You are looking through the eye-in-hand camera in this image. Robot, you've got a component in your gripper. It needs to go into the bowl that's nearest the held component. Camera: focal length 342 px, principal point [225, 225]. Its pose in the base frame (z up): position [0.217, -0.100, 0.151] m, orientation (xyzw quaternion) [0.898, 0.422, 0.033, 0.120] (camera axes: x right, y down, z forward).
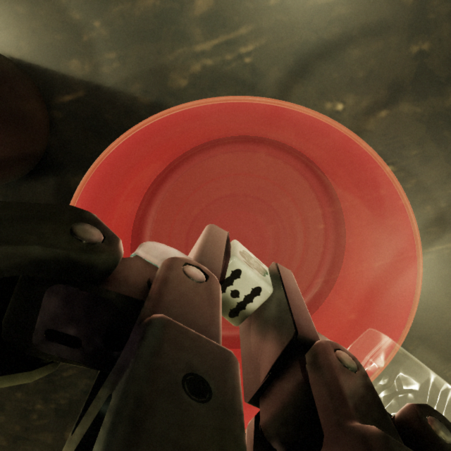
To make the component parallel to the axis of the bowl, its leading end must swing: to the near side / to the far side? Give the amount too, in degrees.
far side, 1.7 degrees

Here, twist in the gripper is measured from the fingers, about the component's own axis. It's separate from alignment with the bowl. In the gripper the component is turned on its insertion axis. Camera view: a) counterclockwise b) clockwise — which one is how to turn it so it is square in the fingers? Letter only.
a

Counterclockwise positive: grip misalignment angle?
-10.6°

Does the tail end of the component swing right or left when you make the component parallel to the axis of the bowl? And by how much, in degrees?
left, 1.2 degrees

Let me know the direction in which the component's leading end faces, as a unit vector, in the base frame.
[-0.04, 0.00, -1.00]

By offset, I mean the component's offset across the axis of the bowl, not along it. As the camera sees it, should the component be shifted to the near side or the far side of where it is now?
the far side

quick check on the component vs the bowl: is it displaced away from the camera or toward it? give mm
toward the camera, 6.3 mm

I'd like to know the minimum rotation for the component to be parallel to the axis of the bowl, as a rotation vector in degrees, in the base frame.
[0, -2, 0]

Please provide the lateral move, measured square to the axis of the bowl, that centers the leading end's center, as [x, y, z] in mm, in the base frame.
[5.0, -3.8, 0.0]

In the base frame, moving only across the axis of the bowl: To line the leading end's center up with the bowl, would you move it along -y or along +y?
-y

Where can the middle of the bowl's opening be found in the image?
[236, 285]

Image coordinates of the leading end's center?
[235, 270]

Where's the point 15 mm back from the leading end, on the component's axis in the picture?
[236, 292]

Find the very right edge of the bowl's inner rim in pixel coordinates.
[416, 291]

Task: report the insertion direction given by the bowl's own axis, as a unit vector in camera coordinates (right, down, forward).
[0.04, -0.24, 0.97]

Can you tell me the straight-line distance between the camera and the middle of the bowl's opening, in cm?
11.5 cm

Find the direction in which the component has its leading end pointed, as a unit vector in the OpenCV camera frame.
[0.02, -0.27, 0.96]

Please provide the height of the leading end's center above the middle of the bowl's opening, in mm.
2.3 mm

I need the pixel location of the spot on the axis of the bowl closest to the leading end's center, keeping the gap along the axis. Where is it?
[236, 288]

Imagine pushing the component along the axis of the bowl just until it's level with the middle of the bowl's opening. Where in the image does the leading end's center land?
[235, 267]

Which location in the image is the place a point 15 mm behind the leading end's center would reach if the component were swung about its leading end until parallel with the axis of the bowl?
[235, 290]
